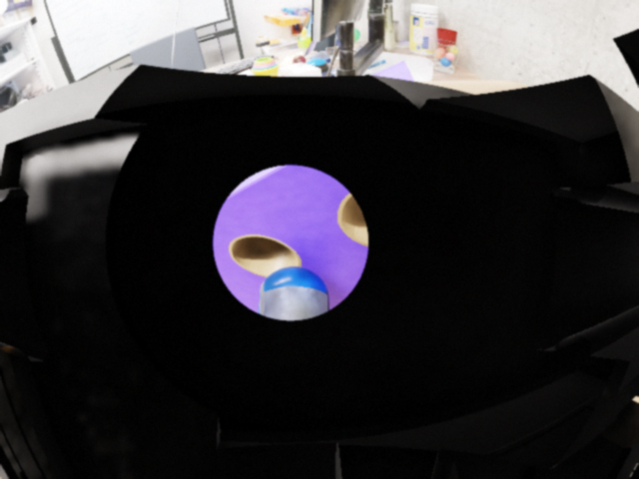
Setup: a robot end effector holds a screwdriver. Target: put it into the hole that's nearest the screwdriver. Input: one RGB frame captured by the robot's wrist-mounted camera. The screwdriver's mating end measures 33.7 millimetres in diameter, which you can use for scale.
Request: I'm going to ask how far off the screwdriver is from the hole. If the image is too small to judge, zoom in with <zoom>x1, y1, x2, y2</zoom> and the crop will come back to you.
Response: <zoom>200, 170, 410, 380</zoom>
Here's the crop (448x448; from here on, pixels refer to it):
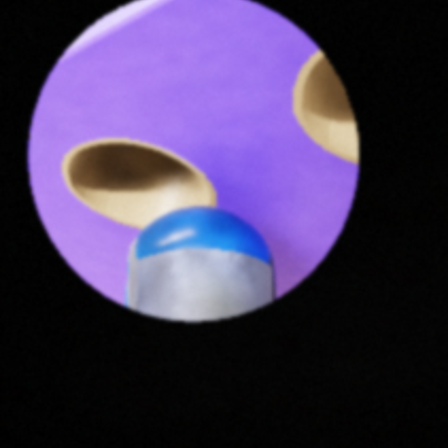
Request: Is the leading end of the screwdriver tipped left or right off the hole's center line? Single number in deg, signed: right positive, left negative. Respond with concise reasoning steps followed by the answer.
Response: Leading end at x=199, y=218
10 mm back along its center line: x=199, y=256
If it were straight, that would be at x=191, y=254
The difference has a component of 8.1 px right
At about 4.36 px/mm, that's 8.1 / 4.36 = 1.9 mm
Its tail end leans asin(1.9 / 10) = 11° that way, so its leading end points left
So: -11
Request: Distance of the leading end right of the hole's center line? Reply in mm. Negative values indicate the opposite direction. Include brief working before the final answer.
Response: Leading end at x=199, y=218, hole at x=138, y=189
Gap along the axis ≈ 3.0 mm
Pushed straight in, it lands at x=201, y=207
Its miss has a component of 66.2 px right
Scale that way ≈ 4.19 px/mm
Offset = 66.2 / 4.19 = 15.8 mm
So: 15.8
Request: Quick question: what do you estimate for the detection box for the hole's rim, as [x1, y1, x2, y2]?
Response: [68, 142, 209, 227]
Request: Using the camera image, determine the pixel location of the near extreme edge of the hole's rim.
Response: x=144, y=146
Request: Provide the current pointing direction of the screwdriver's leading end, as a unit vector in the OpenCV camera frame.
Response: [-0.05, -0.82, 0.57]
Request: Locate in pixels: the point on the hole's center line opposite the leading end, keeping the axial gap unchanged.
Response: x=135, y=199
